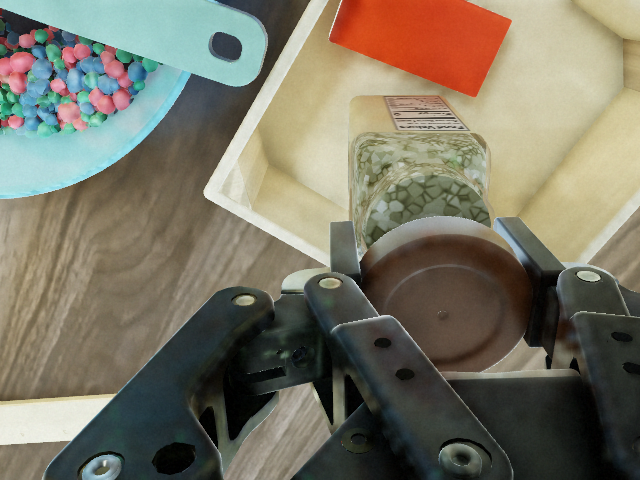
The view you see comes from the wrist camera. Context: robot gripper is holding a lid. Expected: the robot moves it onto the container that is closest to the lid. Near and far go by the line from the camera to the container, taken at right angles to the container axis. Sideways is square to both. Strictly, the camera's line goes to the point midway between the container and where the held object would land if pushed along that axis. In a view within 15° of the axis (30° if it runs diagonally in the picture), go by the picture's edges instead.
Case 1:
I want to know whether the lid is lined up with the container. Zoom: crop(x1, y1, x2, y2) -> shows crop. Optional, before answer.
crop(300, 80, 610, 390)
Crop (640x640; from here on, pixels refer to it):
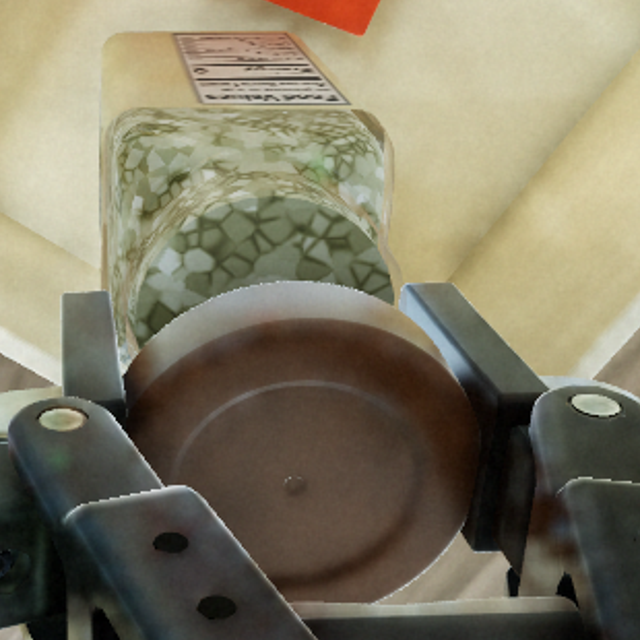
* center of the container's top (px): x=264, y=322
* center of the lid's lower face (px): x=279, y=435
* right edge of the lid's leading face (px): x=453, y=381
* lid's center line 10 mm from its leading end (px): x=293, y=480
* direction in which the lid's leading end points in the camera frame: [0.02, -0.46, 0.89]
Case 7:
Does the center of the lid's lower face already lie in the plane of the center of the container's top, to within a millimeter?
no
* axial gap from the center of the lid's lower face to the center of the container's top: 8.4 mm
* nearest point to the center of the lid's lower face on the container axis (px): x=275, y=349
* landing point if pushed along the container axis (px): x=269, y=405
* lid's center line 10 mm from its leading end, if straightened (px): x=293, y=476
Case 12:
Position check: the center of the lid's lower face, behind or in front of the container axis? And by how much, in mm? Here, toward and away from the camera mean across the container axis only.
behind, 12.0 mm
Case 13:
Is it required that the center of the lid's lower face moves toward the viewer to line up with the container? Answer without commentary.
yes
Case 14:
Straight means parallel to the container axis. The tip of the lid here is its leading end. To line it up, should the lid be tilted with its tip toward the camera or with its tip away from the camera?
Tilt it 4° with its tip away from the camera.
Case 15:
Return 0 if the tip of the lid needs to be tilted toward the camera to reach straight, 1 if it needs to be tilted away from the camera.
1
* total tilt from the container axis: 4°
